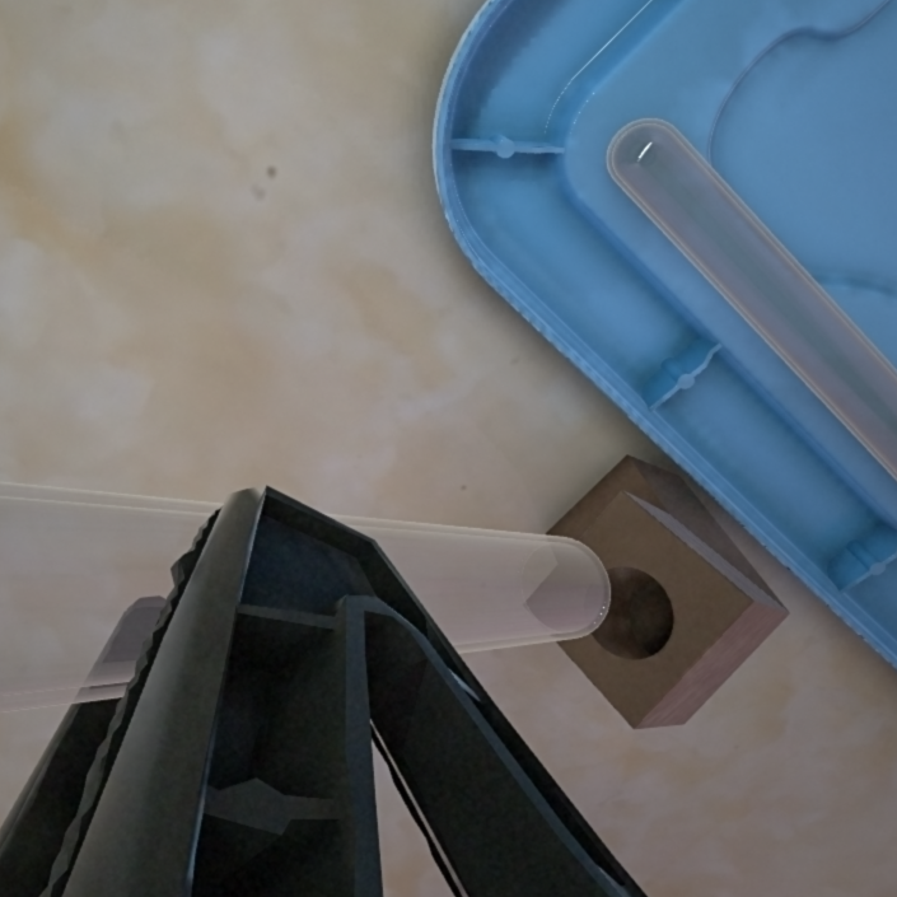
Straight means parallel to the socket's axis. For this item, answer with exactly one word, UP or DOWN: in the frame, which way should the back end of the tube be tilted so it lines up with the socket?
UP
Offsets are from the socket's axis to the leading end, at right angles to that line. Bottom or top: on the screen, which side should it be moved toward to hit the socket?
bottom
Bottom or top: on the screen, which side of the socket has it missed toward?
top
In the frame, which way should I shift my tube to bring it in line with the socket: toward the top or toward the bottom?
bottom
